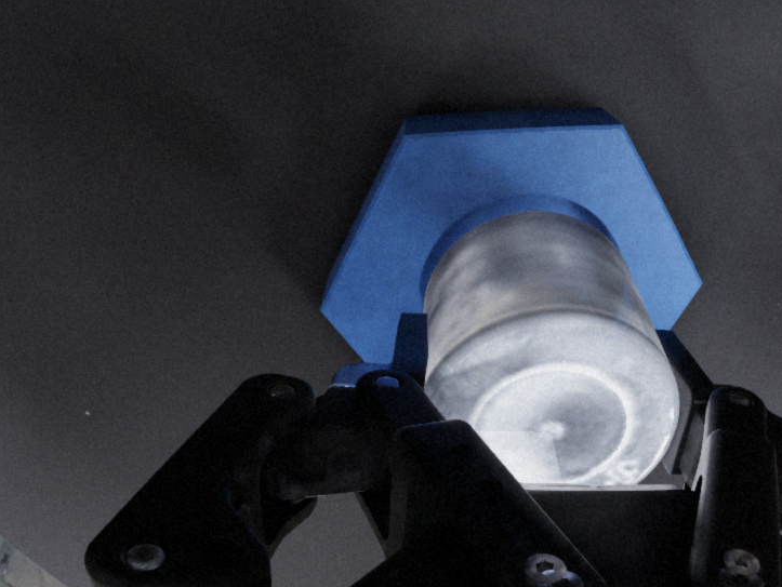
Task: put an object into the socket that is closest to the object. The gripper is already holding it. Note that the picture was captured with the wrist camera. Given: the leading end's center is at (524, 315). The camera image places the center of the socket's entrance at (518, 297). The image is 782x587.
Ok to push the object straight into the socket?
Not yet. Tilt the object's back end 4 deg to the right, pivoting on its leading end. Then slide it straight in.

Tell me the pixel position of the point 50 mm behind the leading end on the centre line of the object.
(543, 437)

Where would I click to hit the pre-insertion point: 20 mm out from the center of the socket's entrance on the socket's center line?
(528, 334)

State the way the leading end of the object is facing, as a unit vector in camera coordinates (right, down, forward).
[0.01, -0.49, 0.87]

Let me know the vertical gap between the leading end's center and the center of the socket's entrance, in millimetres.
9.9 mm

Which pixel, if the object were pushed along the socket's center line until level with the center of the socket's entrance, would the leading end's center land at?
(519, 297)

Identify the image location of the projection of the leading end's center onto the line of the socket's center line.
(522, 315)

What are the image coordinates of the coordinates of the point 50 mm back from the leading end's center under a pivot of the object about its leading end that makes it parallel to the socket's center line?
(556, 432)
